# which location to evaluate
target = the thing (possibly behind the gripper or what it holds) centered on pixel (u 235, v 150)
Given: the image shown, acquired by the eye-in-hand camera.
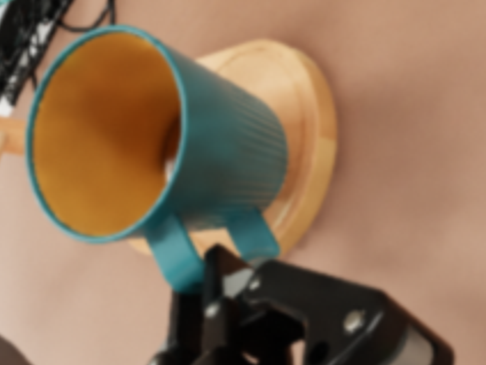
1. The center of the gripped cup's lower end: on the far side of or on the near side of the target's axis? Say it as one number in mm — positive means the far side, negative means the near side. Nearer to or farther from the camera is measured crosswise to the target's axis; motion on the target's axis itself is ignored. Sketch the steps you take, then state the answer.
Leading end at (227, 159), target at (235, 150)
Gap along the axis ≈ 26.0 mm
Pushed straight on, it lands at (266, 168)
Its miss has a component of 34.1 px to the near side
Scale that way ≈ 1.11 px/mm
Offset = 34.1 / 1.11 = 30.7 mm
=> -30.7
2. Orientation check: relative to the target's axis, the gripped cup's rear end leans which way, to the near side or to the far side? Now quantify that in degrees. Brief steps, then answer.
If it were straight, the gripped cup would be seen about 54° from end-on
It's seen about 31° from end-on
Its rear end leans 54 - 31 = 23° to the near side, so its leading end points to the far side
=> Near side, 23°
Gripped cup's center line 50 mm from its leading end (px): (170, 147)
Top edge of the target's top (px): (259, 48)
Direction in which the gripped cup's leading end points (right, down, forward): [0.49, 0.07, 0.87]
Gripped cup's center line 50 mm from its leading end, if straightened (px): (141, 139)
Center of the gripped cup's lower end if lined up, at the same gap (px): (198, 141)
